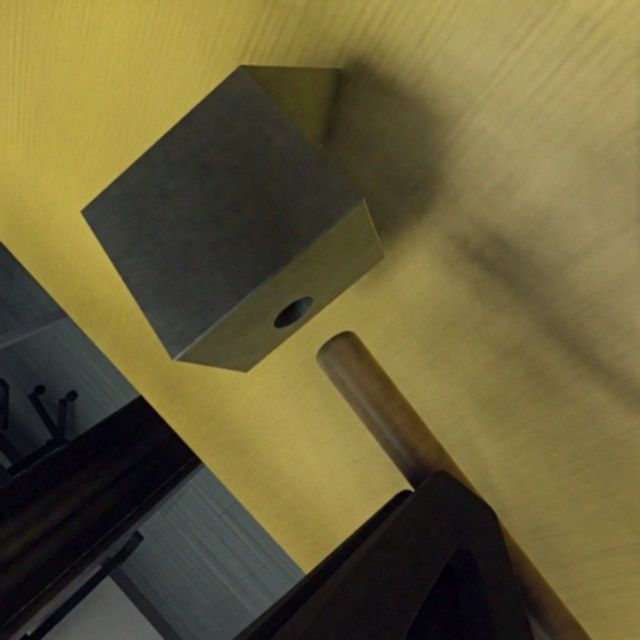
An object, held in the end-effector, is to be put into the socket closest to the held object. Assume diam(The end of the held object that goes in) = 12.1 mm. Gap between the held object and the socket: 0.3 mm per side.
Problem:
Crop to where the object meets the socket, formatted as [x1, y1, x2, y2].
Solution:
[170, 180, 490, 500]
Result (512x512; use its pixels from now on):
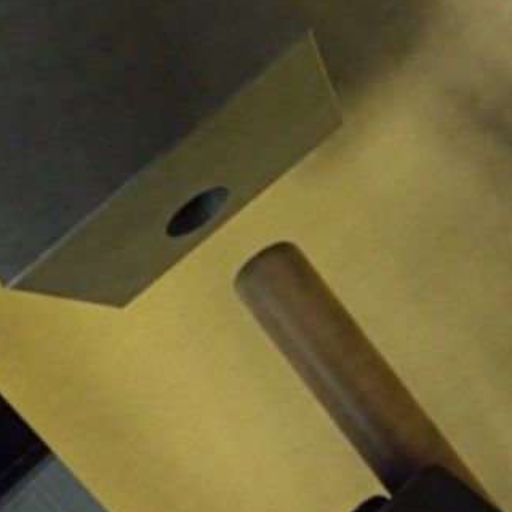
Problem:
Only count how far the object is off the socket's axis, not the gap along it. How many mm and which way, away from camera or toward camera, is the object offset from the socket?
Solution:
6.5 mm toward the camera.
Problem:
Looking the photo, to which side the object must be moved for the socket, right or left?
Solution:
Left
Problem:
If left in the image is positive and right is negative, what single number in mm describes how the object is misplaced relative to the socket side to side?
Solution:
-3.1 mm
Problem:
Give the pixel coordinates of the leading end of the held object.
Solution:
(259, 260)
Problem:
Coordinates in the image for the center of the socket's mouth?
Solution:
(197, 212)
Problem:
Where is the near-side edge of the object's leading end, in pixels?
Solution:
(253, 251)
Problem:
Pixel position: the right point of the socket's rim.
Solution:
(227, 189)
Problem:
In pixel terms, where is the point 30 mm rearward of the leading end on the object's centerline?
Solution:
(385, 423)
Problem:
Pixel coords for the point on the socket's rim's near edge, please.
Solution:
(188, 201)
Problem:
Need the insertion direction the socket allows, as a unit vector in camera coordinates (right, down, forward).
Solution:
[-0.59, -0.75, 0.31]
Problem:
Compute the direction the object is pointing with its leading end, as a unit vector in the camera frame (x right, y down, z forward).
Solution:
[-0.59, -0.75, 0.31]
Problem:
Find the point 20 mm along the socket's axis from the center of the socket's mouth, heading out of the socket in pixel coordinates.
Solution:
(268, 305)
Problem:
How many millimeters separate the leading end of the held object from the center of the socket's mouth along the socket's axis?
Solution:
14.8 mm
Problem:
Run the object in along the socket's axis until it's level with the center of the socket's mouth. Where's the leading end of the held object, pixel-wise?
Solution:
(204, 189)
